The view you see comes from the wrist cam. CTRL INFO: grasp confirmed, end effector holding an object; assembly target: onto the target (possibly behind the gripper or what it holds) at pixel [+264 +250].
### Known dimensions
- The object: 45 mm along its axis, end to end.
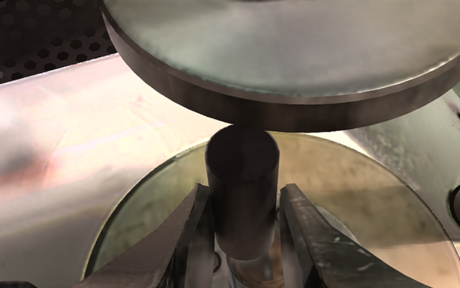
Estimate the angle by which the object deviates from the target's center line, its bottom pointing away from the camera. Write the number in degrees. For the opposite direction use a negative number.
-0.2
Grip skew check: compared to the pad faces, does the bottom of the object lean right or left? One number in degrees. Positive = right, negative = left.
-0.1
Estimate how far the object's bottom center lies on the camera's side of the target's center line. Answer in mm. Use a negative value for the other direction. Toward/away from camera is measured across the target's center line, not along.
-2.9
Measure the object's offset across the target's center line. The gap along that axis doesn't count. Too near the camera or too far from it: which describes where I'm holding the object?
Too far from it.
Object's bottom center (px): [244, 234]
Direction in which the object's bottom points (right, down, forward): [0.04, 0.58, 0.81]
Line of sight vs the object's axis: 25.4°
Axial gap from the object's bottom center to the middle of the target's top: 5.8 mm
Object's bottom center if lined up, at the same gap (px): [265, 243]
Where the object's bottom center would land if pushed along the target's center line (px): [245, 242]
